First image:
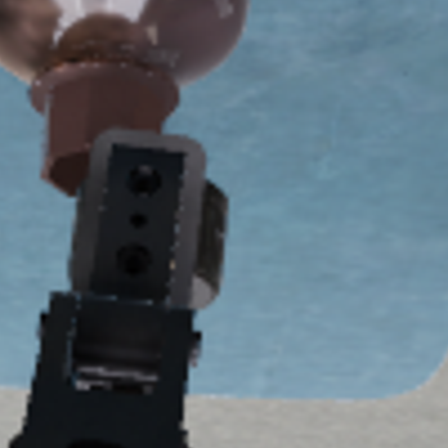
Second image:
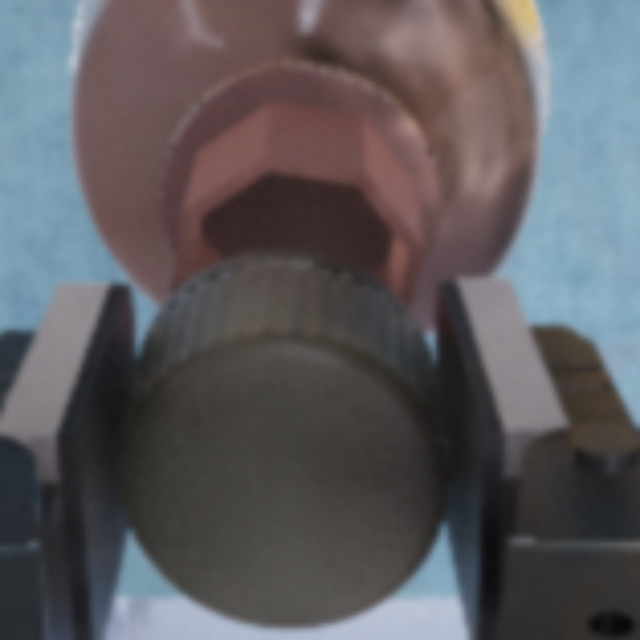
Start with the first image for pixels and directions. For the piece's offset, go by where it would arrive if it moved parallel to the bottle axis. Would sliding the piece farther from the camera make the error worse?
Yes

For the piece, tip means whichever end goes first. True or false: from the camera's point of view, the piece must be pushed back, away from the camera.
False

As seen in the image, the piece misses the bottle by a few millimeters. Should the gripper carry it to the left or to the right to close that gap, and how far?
To the left, 11 mm

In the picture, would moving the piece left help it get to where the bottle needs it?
Yes

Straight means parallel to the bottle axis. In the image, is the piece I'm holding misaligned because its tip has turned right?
Yes
